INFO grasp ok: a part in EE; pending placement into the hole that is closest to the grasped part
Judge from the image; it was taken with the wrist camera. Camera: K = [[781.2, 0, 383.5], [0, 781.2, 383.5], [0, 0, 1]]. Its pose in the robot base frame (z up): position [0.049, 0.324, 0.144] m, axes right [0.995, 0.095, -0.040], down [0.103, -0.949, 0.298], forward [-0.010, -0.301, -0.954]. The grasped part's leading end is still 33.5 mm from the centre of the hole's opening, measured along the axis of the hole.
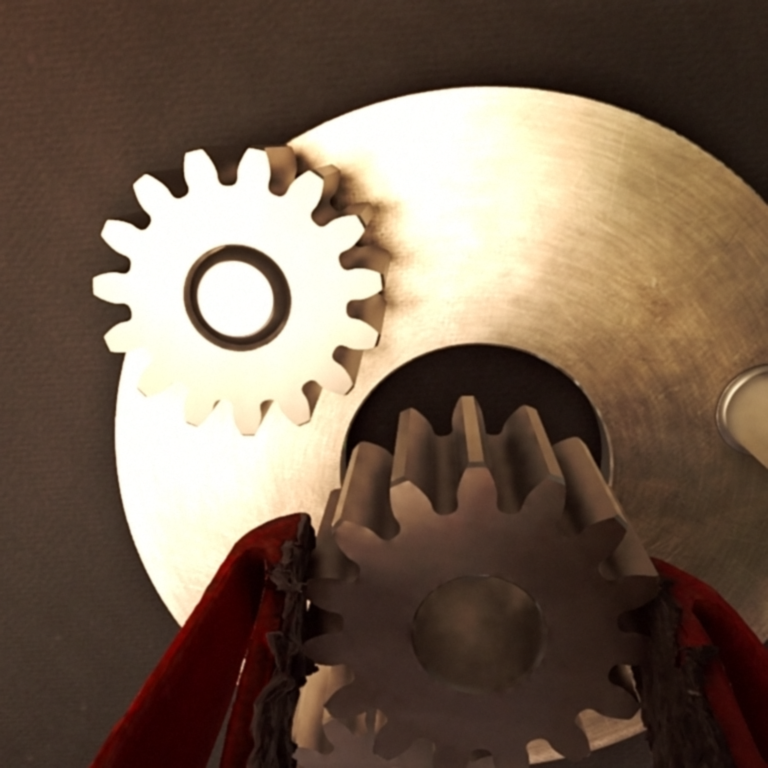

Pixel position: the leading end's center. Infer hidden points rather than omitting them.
(469, 534)

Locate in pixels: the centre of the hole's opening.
(475, 474)

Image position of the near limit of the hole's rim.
(455, 345)

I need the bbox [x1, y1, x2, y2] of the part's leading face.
[326, 394, 616, 658]

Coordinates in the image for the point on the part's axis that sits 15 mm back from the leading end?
(474, 588)

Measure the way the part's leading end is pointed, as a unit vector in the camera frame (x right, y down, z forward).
[0.06, -0.28, 0.96]

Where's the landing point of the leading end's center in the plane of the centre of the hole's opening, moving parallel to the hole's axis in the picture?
(458, 447)

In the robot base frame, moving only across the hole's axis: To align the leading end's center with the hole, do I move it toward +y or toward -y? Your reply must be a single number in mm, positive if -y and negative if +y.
5.0

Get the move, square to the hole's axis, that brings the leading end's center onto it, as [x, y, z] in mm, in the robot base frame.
[3.9, -5.0, 0.0]

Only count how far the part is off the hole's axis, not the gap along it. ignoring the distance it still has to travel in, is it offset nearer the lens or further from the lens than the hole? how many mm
nearer the lens, 5.9 mm

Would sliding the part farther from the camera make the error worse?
No

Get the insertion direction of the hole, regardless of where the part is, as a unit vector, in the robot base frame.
[0.00, 0.00, -1.00]

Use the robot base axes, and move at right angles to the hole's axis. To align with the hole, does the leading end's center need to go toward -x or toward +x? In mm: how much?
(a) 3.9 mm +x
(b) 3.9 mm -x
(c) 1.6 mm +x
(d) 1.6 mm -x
a

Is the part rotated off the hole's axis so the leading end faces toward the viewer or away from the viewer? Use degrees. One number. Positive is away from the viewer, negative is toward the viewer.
1

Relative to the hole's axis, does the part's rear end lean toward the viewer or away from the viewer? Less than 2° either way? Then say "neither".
neither

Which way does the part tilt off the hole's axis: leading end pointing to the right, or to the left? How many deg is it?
1° right

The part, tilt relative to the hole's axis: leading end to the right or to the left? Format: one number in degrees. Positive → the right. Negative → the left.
1
